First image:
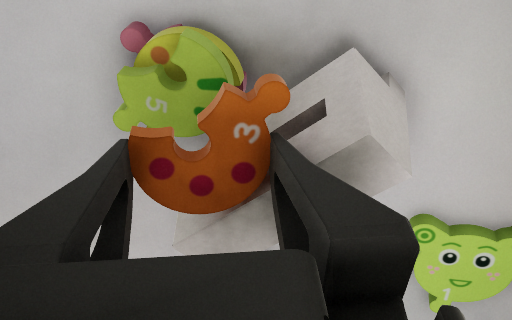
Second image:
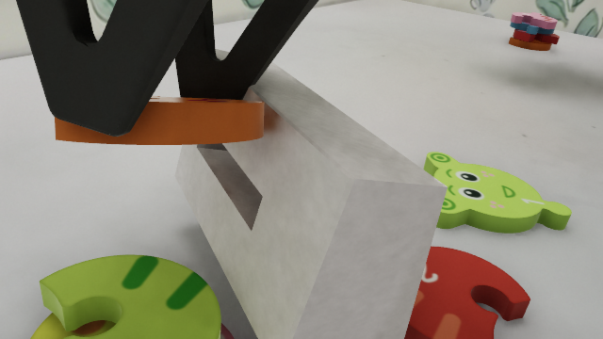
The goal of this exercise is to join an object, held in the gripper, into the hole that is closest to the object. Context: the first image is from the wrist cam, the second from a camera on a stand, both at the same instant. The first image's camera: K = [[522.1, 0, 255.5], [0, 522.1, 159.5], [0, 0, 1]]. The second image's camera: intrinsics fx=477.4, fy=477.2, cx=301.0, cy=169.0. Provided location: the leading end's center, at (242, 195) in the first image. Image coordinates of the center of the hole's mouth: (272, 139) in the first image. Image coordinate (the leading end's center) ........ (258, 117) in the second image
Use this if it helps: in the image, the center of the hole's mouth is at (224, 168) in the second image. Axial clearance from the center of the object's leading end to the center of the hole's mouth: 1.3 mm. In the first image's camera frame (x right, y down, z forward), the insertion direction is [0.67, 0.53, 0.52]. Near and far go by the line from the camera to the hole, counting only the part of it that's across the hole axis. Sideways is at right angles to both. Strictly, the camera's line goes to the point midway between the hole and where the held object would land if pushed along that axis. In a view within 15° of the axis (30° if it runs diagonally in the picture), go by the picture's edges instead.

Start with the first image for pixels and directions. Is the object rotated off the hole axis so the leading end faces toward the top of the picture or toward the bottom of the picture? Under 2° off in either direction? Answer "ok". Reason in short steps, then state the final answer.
Leading end at (242, 195)
30 mm back along its center line: (190, 137)
If it were straight, that would be at (181, 151)
The difference has a component of 15.8 px toward the top of the picture
At about 2.93 px/mm, that's 15.8 / 2.93 = 5.4 mm
Its rear end leans asin(5.4 / 30) = 10° that way, so its leading end points toward the bottom of the picture
Final answer: Down

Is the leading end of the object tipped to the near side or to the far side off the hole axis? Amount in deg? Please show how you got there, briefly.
If it were straight, the object would be seen about 58° from end-on
It's seen about 62° from end-on
Its rear end leans 62 - 58 = 4° to the far side, so its leading end points to the near side
Final answer: Near side, 4°

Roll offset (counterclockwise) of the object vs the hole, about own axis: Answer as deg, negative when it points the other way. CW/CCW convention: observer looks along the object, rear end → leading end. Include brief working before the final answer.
Across its leading end, its midline runs from (224, 207) to (260, 182)
Matched to the hole, that would run from (224, 203) to (260, 187)
So it's rolled about 18° counterclockwise
Final answer: 18

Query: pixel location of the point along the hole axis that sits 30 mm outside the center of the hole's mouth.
(218, 93)

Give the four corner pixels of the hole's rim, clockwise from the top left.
(226, 160), (324, 97), (326, 115), (225, 178)

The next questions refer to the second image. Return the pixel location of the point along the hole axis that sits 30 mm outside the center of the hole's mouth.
(116, 158)

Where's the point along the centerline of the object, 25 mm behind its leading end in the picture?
(155, 115)

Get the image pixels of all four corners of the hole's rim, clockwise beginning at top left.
(203, 119), (262, 196), (251, 231), (196, 147)

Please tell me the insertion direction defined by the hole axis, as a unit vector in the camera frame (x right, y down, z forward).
[0.84, 0.08, 0.53]

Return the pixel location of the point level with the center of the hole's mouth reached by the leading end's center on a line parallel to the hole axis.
(263, 117)

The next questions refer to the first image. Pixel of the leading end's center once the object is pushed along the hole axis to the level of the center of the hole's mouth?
(244, 197)

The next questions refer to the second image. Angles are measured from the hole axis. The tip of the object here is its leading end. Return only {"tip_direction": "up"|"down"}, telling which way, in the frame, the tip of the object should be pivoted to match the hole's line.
{"tip_direction": "down"}

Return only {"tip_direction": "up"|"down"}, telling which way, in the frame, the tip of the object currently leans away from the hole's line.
{"tip_direction": "up"}

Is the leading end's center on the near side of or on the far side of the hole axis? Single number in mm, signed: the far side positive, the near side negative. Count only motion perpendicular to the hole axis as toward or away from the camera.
-20.8

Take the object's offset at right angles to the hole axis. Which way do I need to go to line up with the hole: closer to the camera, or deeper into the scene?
Deeper into the scene.
